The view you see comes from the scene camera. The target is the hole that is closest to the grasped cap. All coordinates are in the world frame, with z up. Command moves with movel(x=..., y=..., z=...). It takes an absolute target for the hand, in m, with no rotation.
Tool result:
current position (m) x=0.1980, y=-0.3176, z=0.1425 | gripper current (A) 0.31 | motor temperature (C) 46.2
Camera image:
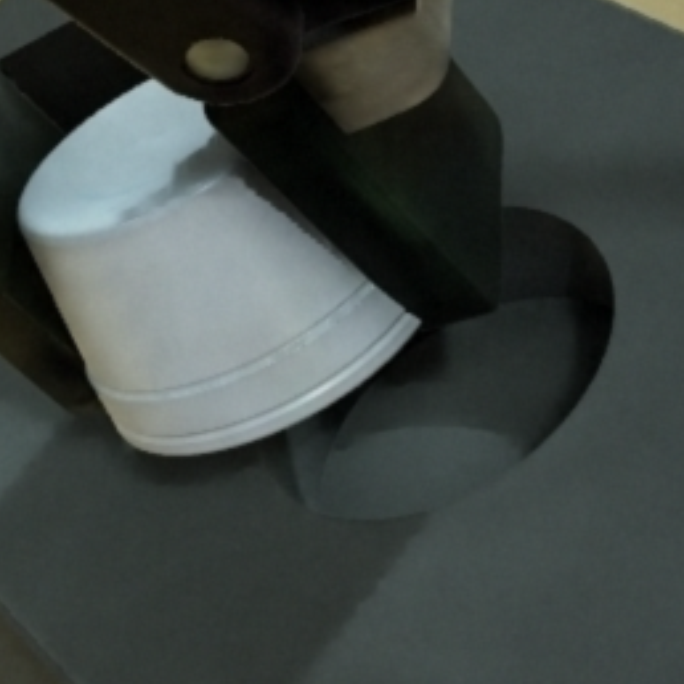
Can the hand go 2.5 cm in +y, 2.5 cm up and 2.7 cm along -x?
movel(x=0.1710, y=-0.2926, z=0.1675)
